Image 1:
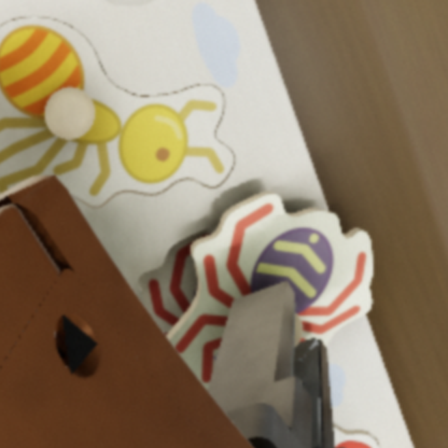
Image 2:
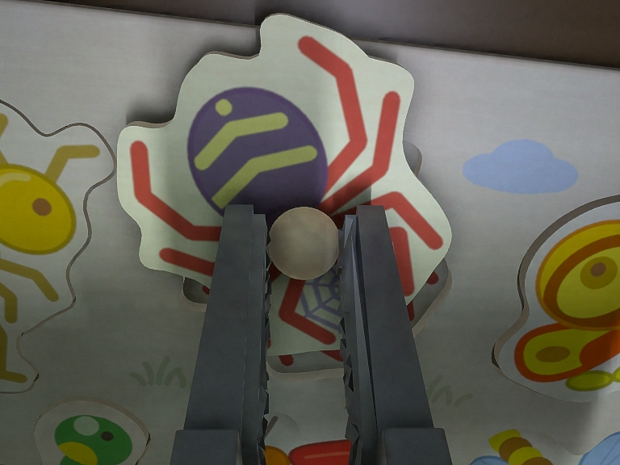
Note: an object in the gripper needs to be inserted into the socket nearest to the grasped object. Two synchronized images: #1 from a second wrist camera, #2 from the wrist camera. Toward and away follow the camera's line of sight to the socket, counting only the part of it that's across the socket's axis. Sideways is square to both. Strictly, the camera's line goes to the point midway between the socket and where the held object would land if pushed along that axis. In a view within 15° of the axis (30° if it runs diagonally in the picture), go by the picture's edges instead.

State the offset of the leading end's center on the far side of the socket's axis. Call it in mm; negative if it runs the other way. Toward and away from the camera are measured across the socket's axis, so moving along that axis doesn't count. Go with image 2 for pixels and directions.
-17.9
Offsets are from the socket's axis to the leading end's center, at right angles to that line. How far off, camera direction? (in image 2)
17.9 mm too close to the camera.
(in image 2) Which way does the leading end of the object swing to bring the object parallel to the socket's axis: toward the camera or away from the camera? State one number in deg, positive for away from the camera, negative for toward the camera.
-1
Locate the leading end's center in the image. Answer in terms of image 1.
(274, 301)
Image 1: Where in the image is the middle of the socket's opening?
(222, 330)
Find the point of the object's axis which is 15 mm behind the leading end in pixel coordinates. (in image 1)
(294, 323)
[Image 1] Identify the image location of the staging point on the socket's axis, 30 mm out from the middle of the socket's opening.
(253, 382)
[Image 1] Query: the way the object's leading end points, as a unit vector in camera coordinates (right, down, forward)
[-0.43, -0.20, 0.88]
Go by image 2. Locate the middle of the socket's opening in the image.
(316, 257)
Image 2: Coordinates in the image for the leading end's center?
(293, 200)
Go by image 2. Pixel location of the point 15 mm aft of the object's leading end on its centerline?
(294, 233)
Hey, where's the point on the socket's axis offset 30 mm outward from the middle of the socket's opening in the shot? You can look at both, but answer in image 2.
(325, 338)
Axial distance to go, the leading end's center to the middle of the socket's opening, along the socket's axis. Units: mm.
10.4 mm
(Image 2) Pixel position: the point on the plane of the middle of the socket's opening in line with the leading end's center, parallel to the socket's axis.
(292, 180)
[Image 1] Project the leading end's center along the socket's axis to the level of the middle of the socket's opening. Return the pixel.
(262, 287)
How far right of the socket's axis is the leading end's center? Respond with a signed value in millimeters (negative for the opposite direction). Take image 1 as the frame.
17.6
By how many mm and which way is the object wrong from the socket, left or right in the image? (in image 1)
17.6 mm right
